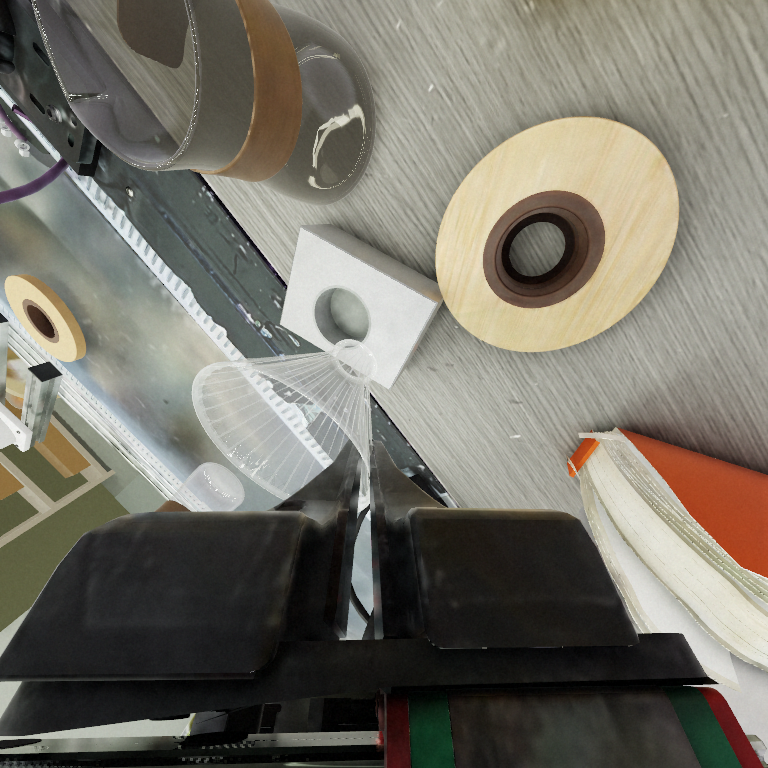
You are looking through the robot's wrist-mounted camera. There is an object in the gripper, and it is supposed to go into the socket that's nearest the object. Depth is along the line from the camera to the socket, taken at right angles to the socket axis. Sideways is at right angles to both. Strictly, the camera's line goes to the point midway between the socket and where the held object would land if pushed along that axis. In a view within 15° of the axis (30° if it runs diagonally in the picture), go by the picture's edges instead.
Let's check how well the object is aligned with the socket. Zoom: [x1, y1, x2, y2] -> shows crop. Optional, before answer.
[200, 230, 470, 500]
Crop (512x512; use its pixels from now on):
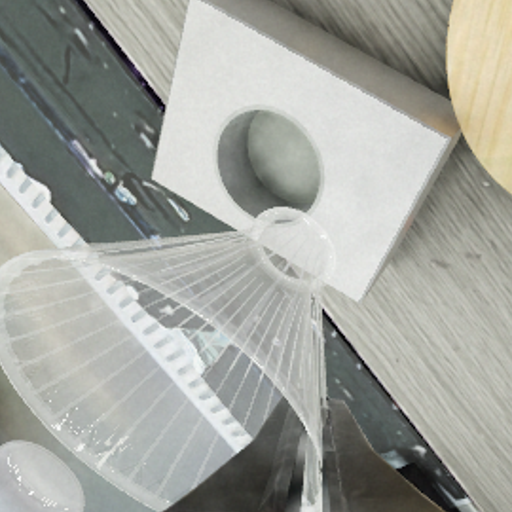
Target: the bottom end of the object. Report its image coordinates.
(295, 248)
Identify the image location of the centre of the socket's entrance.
(267, 169)
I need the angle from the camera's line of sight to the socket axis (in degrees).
34 deg
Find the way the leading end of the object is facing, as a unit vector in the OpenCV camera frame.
[0.37, -0.58, 0.73]
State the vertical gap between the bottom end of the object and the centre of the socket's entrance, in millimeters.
30.5 mm
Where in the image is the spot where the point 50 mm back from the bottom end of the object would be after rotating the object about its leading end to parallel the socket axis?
(217, 320)
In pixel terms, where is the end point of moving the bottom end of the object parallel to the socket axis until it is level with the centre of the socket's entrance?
(328, 217)
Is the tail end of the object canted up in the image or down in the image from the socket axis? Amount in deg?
down, 5 deg
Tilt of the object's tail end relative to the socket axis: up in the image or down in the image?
down
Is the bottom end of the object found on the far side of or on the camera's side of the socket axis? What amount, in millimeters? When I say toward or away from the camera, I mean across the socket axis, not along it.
camera's side, 9.6 mm
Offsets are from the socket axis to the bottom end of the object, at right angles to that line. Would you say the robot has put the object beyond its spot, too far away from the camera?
No
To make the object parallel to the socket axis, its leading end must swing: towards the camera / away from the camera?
away
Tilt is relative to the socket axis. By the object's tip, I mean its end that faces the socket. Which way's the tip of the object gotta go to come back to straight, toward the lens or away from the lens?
Away
